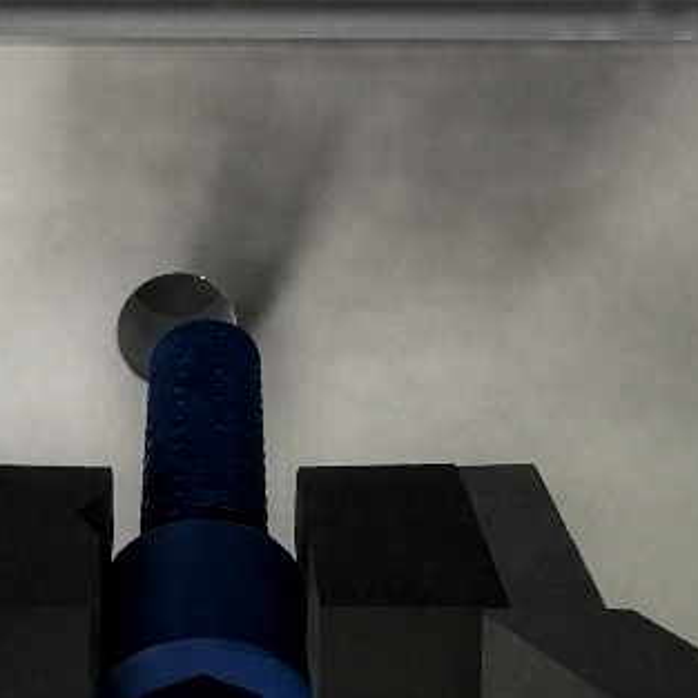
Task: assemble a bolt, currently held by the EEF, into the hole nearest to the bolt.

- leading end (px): (205, 358)
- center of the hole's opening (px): (177, 331)
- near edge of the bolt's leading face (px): (203, 313)
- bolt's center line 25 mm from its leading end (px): (203, 668)
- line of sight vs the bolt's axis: 41.2°
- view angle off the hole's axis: 22.7°
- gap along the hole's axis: 4.6 mm
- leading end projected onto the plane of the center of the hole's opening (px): (204, 332)
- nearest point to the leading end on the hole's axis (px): (177, 357)
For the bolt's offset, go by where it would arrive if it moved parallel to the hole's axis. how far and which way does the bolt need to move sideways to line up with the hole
2.1 mm left
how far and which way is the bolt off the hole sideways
2.1 mm right
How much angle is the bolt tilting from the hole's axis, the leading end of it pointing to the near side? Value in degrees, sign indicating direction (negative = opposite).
17.5
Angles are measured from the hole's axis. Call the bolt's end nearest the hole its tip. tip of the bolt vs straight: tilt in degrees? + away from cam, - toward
-17.5°
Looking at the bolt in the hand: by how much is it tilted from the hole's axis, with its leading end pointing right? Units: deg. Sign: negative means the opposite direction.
1.6
